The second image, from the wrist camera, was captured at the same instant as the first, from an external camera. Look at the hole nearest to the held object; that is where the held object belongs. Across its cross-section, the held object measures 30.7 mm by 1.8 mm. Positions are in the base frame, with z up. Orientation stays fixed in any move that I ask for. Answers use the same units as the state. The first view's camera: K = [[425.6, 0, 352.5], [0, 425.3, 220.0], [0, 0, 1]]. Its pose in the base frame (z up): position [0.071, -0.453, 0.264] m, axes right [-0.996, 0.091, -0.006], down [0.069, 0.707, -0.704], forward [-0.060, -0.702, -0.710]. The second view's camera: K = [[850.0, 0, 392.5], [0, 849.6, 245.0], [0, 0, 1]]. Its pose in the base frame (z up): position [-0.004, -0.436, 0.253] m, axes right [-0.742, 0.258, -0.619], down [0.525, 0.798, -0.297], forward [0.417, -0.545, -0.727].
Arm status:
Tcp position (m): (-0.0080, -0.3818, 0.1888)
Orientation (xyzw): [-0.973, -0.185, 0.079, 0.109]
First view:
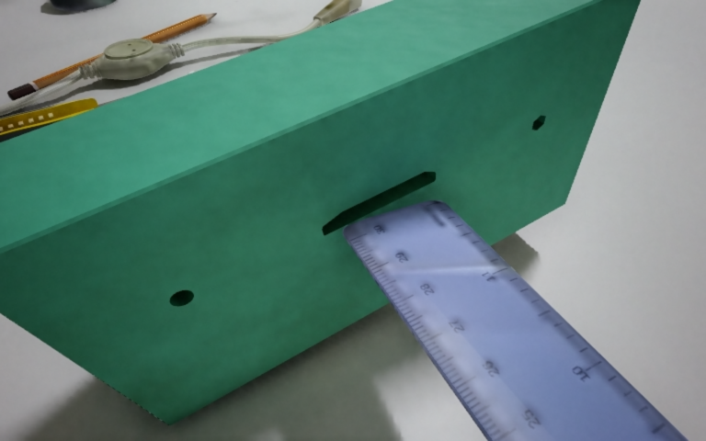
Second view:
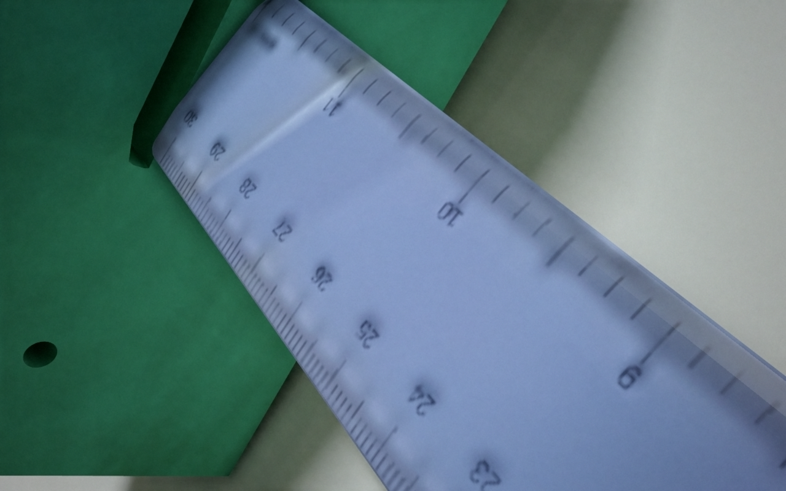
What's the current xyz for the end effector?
(-0.0080, -0.3818, 0.1888)
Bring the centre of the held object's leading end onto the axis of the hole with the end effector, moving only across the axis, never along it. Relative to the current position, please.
(0.0016, 0.0007, 0.0030)
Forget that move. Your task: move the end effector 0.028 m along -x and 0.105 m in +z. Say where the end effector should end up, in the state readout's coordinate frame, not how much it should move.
(-0.0360, -0.3818, 0.2938)
